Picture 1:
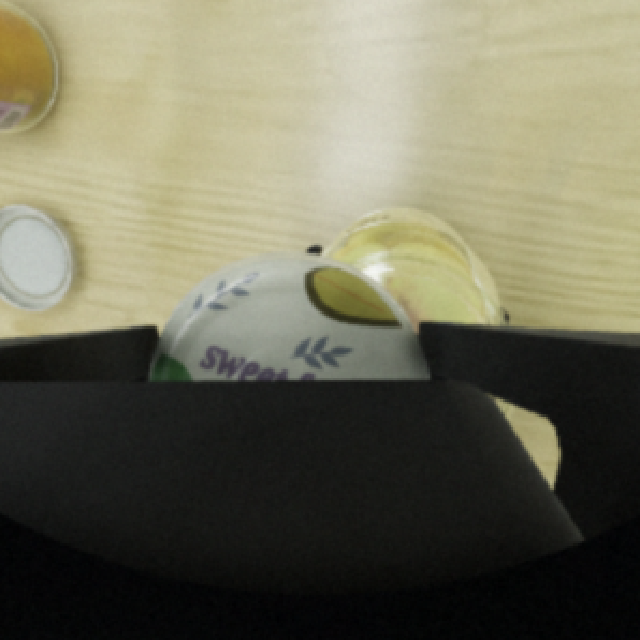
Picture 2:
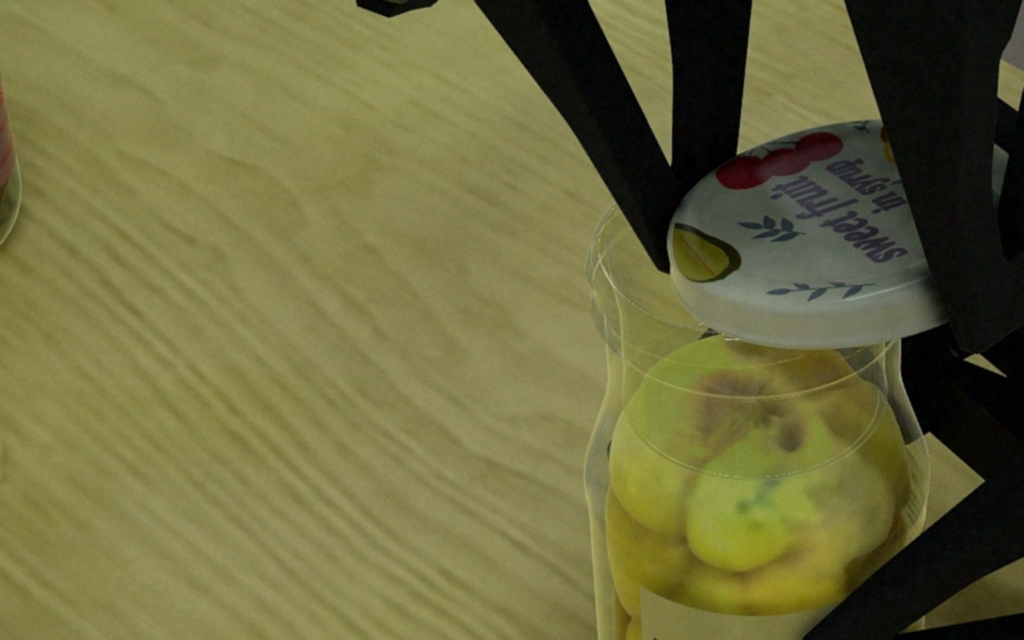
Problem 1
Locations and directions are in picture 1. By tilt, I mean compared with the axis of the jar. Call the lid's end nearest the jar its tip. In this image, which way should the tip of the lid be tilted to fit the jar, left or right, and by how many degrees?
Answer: Right, 10 degrees
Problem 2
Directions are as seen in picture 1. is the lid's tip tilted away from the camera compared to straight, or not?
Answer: yes
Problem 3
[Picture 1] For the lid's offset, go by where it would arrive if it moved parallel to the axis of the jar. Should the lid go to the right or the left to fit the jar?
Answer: It should go to the right.
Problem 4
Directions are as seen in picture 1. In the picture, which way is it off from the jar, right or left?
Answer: left
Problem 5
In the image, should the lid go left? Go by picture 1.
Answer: No
